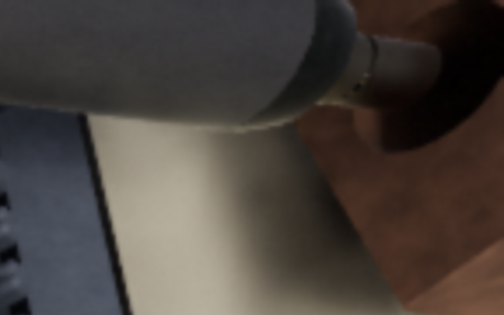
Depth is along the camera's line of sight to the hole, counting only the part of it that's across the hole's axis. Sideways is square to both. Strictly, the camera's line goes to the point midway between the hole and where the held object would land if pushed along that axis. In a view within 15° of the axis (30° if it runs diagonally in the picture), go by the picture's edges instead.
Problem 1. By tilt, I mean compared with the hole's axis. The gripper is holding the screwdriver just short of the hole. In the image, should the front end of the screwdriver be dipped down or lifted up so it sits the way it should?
down

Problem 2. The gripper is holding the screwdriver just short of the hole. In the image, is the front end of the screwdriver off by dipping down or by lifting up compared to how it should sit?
up

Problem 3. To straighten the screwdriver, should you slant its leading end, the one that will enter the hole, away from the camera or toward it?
away

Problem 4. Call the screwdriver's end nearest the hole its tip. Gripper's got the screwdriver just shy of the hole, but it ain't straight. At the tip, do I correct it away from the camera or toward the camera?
Away

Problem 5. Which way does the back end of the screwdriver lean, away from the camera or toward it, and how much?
Away from the camera, 2 degrees.

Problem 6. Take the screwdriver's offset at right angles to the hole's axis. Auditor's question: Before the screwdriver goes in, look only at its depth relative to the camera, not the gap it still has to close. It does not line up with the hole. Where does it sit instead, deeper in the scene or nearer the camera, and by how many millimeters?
Nearer the camera, 1.8 mm

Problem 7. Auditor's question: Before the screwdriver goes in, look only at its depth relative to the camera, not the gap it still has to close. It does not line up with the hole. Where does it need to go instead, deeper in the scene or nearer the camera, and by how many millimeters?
Deeper in the scene, 1.8 mm
